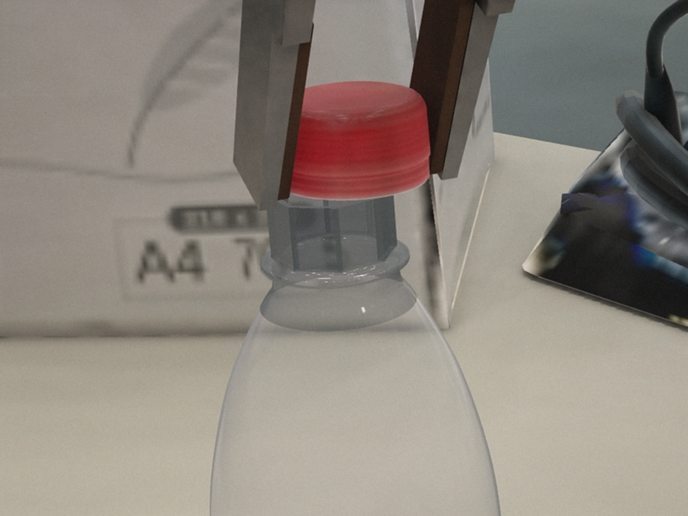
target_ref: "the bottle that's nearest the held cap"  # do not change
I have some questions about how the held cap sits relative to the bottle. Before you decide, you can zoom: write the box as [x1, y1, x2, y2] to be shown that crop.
[190, 0, 500, 310]
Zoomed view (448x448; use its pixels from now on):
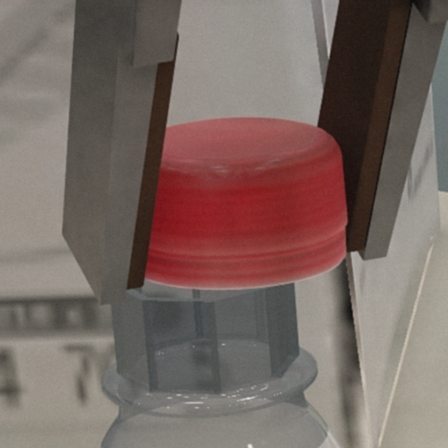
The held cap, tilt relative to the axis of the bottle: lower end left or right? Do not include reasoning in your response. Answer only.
Left
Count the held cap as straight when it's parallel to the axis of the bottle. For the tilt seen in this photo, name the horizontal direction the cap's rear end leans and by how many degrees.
Right, 2°
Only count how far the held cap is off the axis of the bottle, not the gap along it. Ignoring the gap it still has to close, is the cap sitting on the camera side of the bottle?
Yes
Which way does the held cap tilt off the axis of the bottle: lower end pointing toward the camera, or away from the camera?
Toward
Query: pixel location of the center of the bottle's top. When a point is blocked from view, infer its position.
[201, 273]
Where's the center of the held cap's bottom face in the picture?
[237, 259]
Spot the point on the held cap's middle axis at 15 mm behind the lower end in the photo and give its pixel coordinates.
[232, 159]
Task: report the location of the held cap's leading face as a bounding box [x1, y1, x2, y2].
[128, 230, 346, 290]
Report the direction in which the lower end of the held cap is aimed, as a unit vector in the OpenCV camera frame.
[0.05, 0.95, 0.30]
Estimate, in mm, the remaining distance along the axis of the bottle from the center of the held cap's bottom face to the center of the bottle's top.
2.9 mm
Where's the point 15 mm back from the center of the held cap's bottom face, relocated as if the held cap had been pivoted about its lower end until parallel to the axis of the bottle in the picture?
[229, 161]
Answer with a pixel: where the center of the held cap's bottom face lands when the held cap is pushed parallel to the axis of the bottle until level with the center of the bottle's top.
[238, 278]
